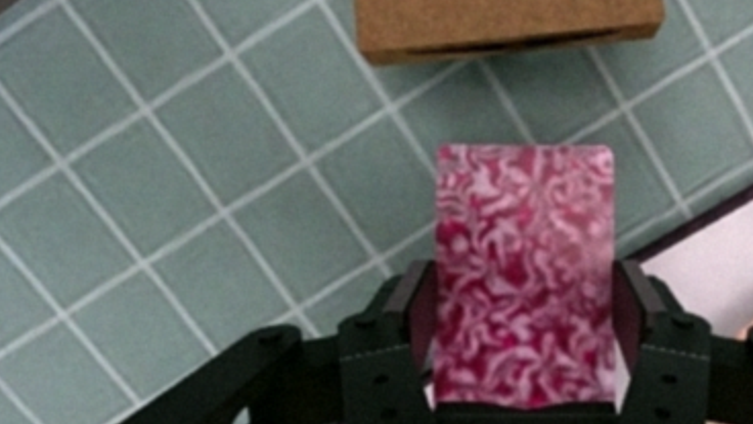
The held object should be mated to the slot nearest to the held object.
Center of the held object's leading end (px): (525, 144)
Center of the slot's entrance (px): (514, 45)
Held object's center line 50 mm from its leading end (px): (524, 302)
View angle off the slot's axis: 67°
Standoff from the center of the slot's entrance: 24.8 mm
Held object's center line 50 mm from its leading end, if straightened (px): (542, 302)

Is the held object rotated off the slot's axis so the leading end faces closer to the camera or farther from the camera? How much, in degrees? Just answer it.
Closer, 2°

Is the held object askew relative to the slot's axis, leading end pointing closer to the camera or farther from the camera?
Closer

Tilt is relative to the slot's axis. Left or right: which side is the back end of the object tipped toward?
Left

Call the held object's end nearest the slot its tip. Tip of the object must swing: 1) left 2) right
1

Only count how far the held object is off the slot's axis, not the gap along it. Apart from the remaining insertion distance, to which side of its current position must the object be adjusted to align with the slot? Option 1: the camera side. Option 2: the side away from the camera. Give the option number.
1
